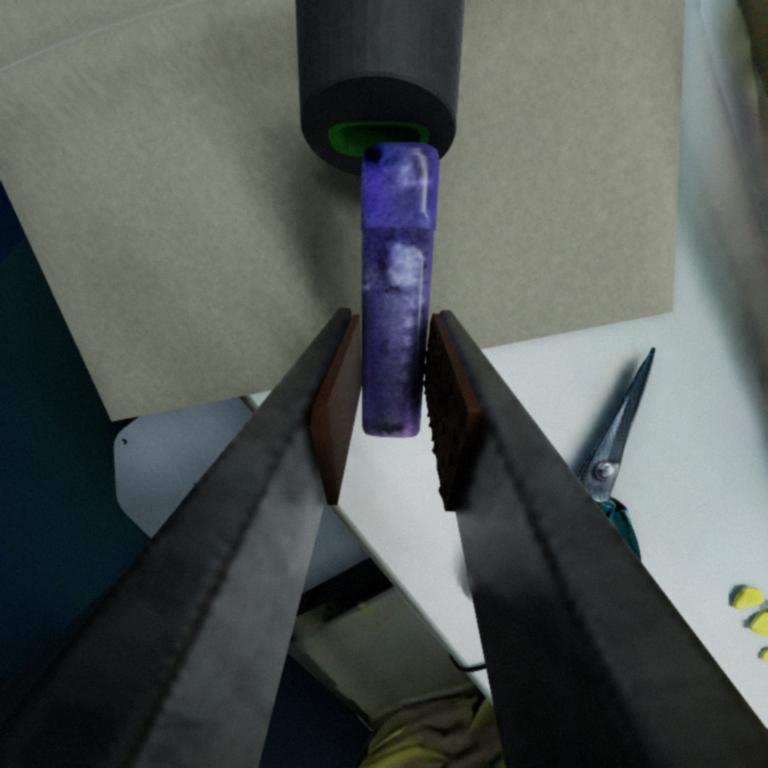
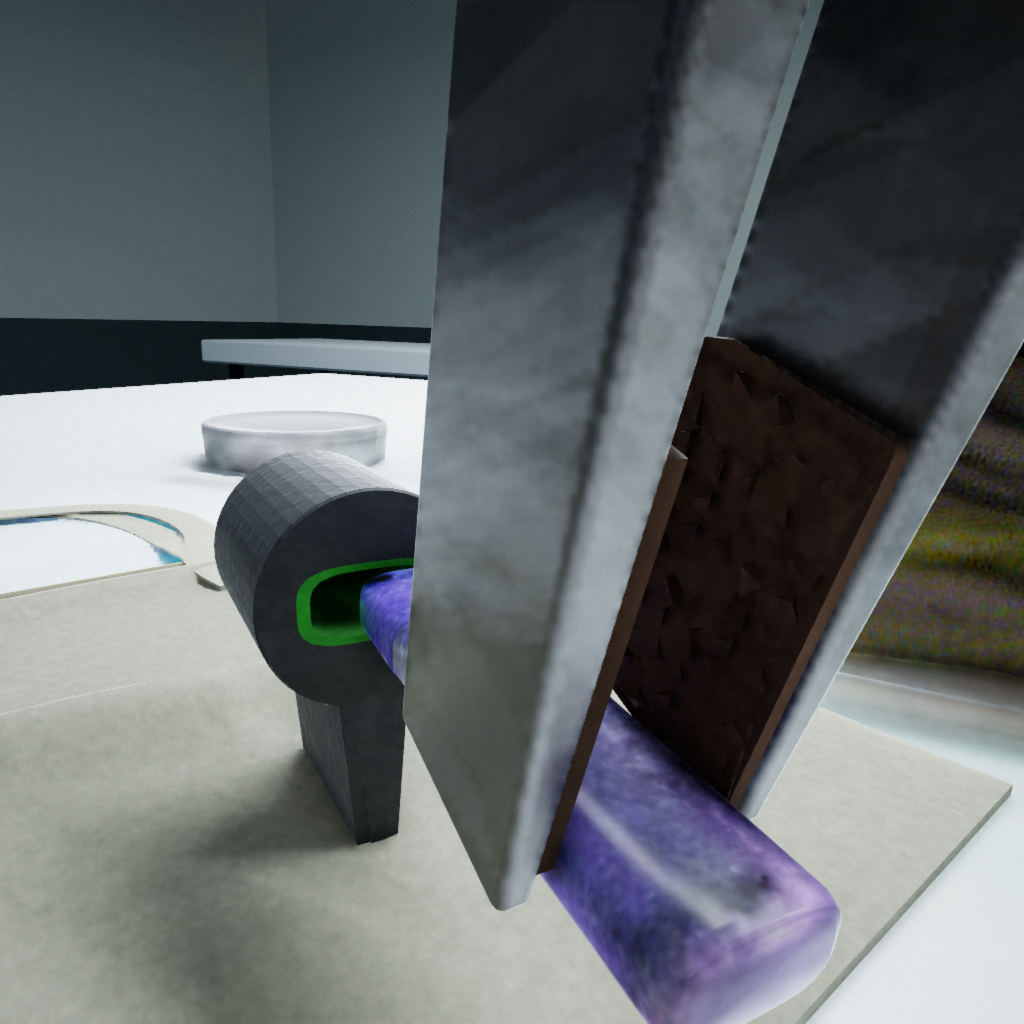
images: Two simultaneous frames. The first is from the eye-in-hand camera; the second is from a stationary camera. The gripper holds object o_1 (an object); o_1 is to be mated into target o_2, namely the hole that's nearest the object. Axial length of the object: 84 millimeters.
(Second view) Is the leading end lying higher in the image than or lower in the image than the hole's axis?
higher

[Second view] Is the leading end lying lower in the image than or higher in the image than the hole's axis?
higher

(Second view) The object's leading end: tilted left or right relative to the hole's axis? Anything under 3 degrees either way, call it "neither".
neither

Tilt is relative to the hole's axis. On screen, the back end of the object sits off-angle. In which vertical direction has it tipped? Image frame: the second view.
Down

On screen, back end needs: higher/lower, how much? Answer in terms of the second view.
Higher, 5°
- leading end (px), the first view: (400, 150)
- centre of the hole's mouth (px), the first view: (378, 140)
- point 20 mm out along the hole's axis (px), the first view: (377, 223)
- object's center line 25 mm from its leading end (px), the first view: (397, 254)
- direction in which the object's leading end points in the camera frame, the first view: [0.02, -0.95, -0.32]
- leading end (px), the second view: (411, 592)
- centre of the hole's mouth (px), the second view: (372, 601)
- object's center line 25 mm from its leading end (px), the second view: (472, 659)
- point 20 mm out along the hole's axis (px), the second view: (415, 643)
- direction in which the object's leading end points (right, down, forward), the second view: [-0.47, -0.31, 0.83]
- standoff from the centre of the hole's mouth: 3.1 mm
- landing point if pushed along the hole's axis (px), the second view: (405, 587)
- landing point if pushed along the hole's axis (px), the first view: (401, 136)
